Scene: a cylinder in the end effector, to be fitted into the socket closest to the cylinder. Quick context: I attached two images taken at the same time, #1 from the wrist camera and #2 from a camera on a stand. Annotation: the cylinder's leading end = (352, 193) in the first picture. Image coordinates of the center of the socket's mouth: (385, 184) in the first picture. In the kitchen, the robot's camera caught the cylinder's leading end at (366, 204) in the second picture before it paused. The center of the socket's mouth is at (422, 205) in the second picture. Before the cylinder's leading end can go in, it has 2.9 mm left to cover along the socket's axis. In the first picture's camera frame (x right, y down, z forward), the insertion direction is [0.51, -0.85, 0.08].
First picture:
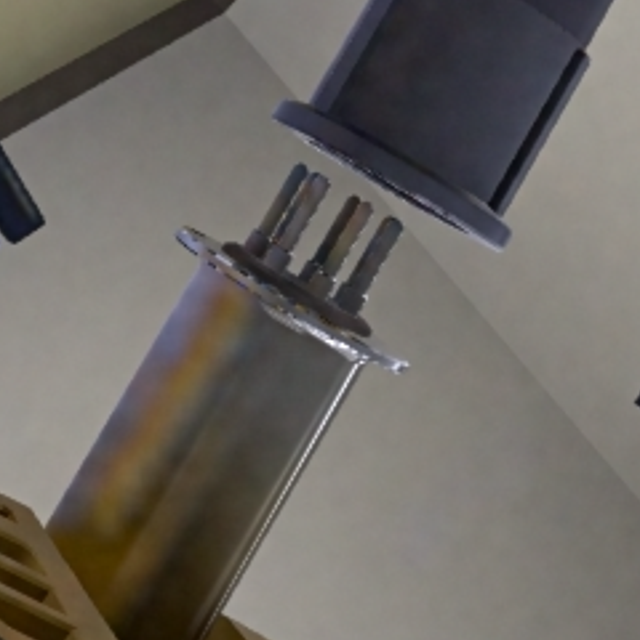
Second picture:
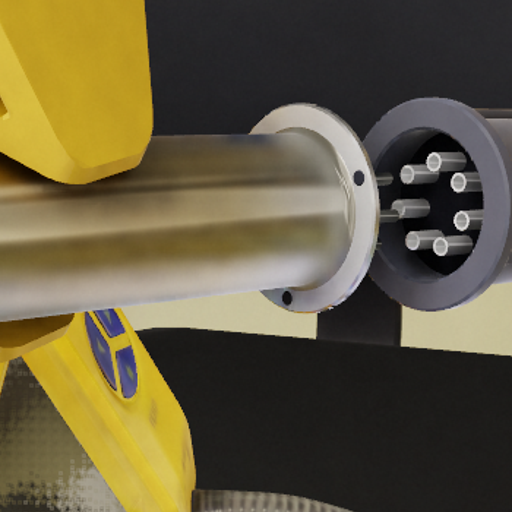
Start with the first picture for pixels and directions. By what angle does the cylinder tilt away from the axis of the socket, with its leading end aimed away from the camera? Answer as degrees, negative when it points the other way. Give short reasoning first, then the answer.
If it were straight, the cylinder would be seen about 89° from end-on
It's seen about 90° from end-on
Its tail end leans 90 - 89 = 1° farther from the camera, so its leading end points closer to the camera
Answer: -1

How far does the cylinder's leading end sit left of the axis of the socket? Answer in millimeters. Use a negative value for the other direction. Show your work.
Leading end at (352, 193), socket at (385, 184)
Gap along the axis ≈ 2.9 mm
Pushed straight in, it lands at (366, 170)
Its miss has a component of 23.3 px left
Scale that way ≈ 9.1 px/mm
Offset = 23.3 / 9.1 = 2.6 mm
Answer: 2.6

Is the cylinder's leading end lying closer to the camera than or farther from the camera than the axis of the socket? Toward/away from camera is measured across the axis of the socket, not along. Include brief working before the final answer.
The first picture: leading end at (352, 193), socket at (385, 184)
The second picture: leading end at (366, 204), socket at (422, 205)
Let g be the gap along the axis, d the offset away from the first picture's camera, and s the offset to the right in the first picture
s ≈ -2.6 mm
In the first picture it looks 2.6 mm out along the axis: 1.0 g + 0.04 d = 2.6
In the second picture it looks 8.0 mm out along the axis: 0.67 g - 0.69 d - 0.29 s = 8.0
Solving: g = 2.9 mm, d = -7.7 mm
Answer: closer
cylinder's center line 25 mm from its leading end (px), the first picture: (235, 392)
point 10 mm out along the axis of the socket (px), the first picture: (340, 260)
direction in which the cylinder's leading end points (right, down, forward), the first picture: [0.51, -0.86, 0.07]
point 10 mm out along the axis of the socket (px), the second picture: (372, 208)
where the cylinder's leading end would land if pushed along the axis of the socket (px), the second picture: (380, 203)

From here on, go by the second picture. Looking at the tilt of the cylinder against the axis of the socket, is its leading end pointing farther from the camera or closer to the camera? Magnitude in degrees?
1° farther
